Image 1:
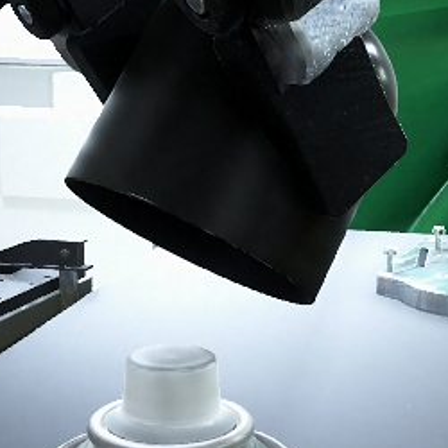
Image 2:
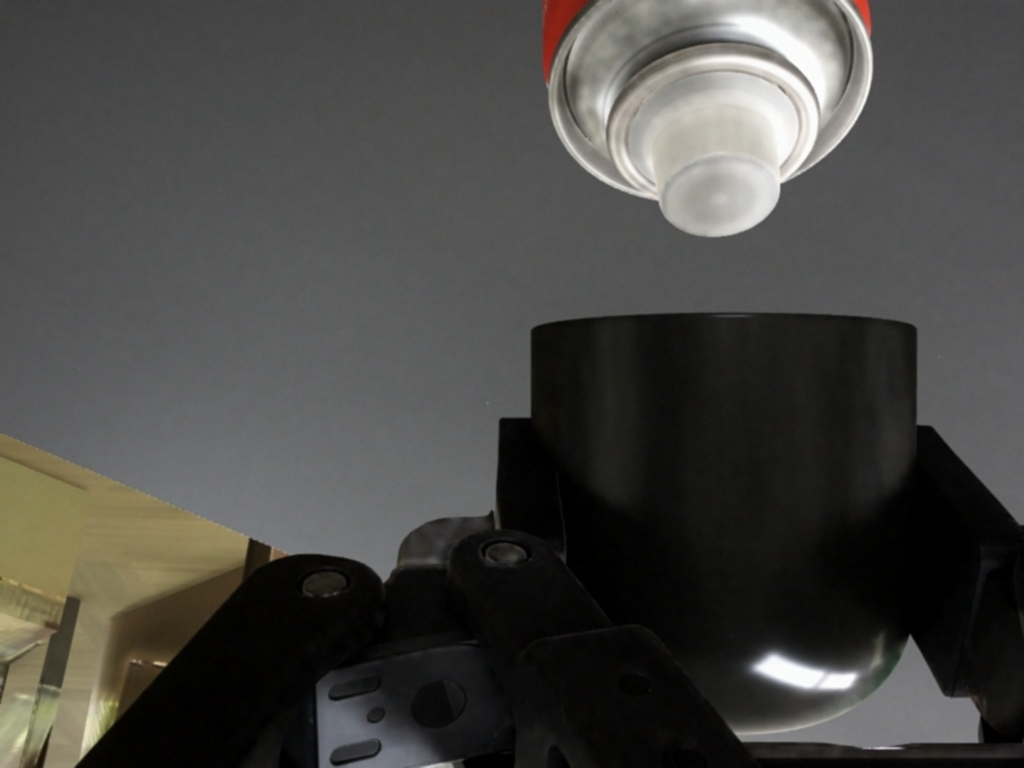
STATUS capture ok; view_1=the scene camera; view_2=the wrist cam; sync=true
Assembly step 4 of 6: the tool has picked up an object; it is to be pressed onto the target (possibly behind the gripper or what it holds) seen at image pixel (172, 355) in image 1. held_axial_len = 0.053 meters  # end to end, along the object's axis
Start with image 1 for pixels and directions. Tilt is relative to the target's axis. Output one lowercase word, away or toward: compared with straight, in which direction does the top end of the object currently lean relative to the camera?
away

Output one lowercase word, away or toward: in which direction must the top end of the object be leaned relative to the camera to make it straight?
toward

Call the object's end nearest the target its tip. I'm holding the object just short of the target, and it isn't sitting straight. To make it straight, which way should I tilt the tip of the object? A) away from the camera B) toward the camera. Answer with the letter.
A

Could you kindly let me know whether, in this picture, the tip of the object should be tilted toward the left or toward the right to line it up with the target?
The tip should be tilted toward the right.

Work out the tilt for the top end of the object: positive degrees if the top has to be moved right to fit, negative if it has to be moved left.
-25.8°

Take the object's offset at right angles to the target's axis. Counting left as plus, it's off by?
-3 mm
